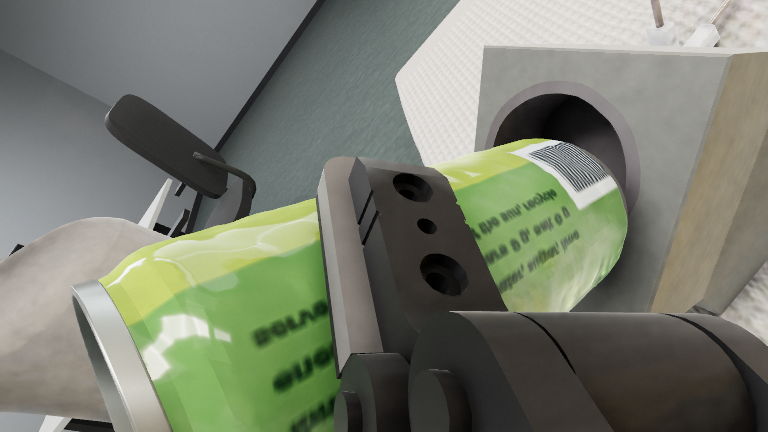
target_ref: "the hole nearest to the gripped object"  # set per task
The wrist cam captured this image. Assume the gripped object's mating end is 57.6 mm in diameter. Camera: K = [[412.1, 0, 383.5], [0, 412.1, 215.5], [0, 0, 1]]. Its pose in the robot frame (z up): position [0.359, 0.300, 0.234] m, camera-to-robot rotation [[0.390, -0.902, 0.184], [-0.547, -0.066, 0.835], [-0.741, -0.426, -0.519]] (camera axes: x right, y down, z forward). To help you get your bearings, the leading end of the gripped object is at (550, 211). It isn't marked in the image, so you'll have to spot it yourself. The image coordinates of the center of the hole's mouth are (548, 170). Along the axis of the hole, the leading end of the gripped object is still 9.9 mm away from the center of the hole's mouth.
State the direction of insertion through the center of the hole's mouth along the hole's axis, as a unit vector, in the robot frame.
[0.62, 0.00, -0.78]
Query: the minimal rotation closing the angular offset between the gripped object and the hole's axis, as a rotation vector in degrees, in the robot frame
[-7, 1, -6]
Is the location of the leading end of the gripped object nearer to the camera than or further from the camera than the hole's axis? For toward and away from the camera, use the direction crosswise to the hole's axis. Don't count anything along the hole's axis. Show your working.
Leading end at (550, 211), hole at (548, 170)
Gap along the axis ≈ 9.9 mm
Pushed straight in, it lands at (566, 205)
Its miss has a component of 4.6 px nearer to the camera
Scale that way ≈ 2.28 px/mm
Offset = 4.6 / 2.28 = 2.0 mm
So: Nearer
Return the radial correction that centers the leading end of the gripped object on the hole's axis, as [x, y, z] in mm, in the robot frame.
[10.8, 6.3, 8.6]
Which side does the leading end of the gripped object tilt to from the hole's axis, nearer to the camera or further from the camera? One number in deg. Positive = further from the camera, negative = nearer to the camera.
9
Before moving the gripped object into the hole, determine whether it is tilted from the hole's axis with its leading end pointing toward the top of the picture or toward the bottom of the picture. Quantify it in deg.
Up, 4°
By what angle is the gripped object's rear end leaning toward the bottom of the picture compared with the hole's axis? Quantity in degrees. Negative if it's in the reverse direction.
4
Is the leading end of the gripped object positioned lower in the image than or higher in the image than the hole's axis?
Lower
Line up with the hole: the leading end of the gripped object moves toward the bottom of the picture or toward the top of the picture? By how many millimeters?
Up, 15.0 mm
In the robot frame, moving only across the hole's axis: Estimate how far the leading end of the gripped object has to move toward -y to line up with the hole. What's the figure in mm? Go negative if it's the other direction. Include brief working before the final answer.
Move toward the bottom of the picture ≈ -15.0 mm, along [-0.75, -0.29, -0.60]
Move further from the camera ≈ 2.0 mm, along [-0.22, 0.96, -0.18]
y: -15.0 × -0.29 + 2.0 × 0.96 = 6.3 mm
So: -6.3
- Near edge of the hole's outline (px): (621, 143)
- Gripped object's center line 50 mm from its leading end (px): (472, 255)
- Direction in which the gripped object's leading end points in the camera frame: [0.72, -0.26, 0.65]
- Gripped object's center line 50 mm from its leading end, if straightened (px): (450, 248)
